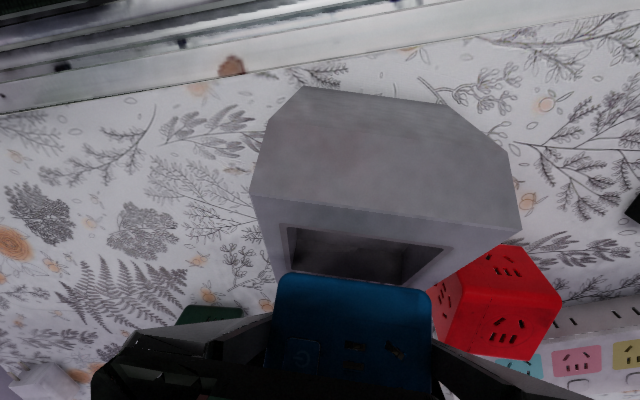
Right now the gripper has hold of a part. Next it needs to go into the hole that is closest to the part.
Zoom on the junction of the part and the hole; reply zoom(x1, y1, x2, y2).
zoom(240, 110, 530, 400)
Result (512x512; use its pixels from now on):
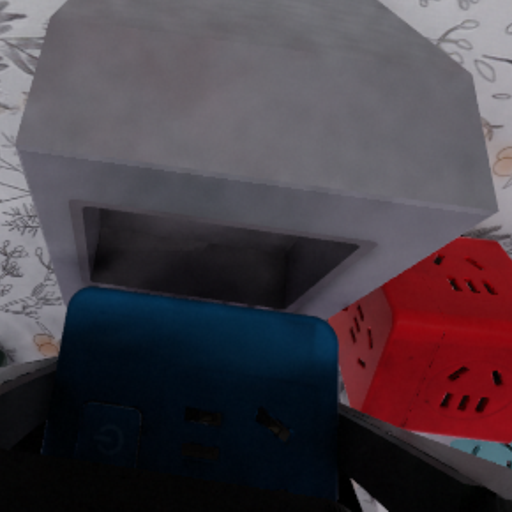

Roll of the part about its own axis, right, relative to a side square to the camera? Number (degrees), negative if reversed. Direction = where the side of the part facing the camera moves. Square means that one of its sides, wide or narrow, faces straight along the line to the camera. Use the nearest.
3

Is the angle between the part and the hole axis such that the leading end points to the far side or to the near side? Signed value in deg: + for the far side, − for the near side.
-8

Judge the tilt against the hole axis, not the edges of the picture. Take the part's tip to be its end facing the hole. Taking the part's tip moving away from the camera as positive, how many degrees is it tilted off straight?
-8°

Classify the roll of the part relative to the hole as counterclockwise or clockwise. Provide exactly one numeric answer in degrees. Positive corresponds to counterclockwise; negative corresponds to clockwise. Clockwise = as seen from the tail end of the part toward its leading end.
3

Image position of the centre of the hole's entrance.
(201, 266)

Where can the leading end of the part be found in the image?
(194, 312)

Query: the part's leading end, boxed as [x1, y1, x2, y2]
[78, 282, 332, 334]

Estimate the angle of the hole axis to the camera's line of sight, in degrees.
72

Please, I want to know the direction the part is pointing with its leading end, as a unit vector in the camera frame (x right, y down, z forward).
[0.14, -0.93, 0.35]

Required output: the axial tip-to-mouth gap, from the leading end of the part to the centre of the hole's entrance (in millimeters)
12.5

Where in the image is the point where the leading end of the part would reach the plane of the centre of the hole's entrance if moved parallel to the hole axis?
(198, 268)

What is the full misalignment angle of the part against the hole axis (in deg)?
8
